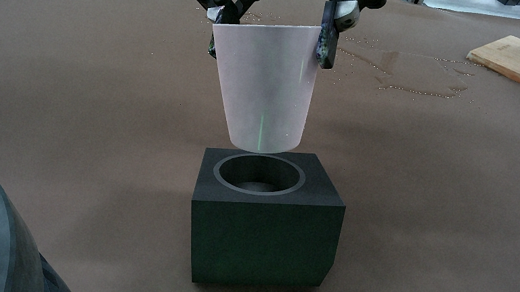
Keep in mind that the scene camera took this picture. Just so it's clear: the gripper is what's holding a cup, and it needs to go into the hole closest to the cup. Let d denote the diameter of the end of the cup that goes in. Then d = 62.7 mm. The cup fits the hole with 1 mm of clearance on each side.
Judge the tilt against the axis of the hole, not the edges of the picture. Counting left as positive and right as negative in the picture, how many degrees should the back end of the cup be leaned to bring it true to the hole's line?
-3.5°
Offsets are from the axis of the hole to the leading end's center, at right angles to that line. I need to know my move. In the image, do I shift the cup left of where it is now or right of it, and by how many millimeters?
Left of it, 2.1 mm
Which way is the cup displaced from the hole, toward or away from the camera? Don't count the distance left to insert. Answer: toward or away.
away
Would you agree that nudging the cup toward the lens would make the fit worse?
No
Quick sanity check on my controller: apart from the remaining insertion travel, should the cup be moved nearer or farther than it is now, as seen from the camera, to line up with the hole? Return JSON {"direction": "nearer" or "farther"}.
{"direction": "nearer"}
